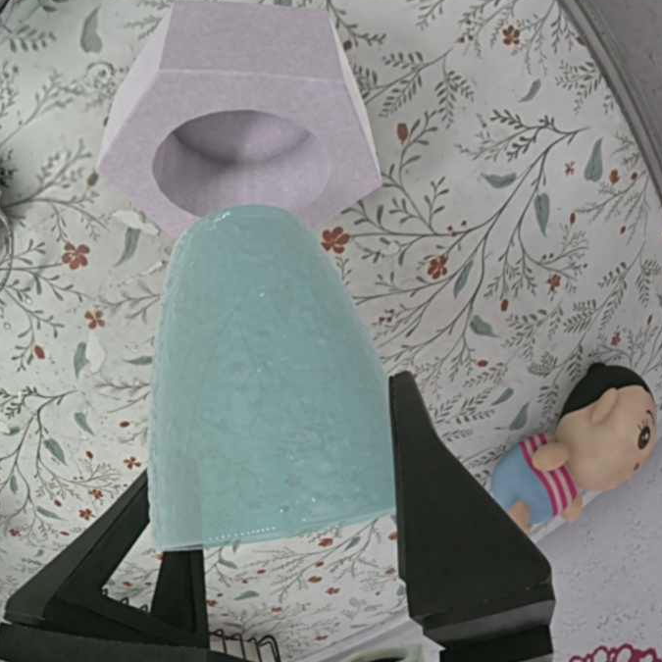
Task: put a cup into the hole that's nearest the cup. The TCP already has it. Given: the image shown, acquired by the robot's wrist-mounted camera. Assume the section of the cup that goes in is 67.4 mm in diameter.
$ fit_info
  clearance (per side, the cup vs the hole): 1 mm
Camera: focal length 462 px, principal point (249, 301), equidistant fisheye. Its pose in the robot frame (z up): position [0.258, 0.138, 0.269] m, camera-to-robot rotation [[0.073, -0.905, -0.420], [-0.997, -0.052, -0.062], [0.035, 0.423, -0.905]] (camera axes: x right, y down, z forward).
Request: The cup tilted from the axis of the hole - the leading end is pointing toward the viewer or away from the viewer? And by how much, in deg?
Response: 7 degrees away

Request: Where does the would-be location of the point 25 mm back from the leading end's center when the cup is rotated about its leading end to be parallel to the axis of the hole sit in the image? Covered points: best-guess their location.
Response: (242, 314)

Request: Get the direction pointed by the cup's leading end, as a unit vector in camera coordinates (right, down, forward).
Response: [-0.14, -0.85, 0.51]

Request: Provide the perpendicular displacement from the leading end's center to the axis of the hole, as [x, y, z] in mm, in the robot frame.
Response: [4.7, 1.2, 4.1]

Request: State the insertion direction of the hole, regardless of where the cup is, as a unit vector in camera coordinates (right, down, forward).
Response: [0.00, -0.91, 0.41]

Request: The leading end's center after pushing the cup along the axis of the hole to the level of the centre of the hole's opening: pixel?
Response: (243, 184)

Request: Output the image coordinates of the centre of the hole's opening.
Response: (241, 174)

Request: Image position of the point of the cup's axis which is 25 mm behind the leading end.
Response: (252, 309)

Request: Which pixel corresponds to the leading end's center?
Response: (242, 251)

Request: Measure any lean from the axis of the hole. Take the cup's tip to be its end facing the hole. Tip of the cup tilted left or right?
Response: Left

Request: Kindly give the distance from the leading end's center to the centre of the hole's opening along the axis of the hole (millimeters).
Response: 31

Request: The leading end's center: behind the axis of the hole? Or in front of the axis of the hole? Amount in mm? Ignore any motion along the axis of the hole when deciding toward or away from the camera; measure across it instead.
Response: 6 mm behind

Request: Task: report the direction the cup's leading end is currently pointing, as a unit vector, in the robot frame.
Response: [0.54, 0.15, -0.83]
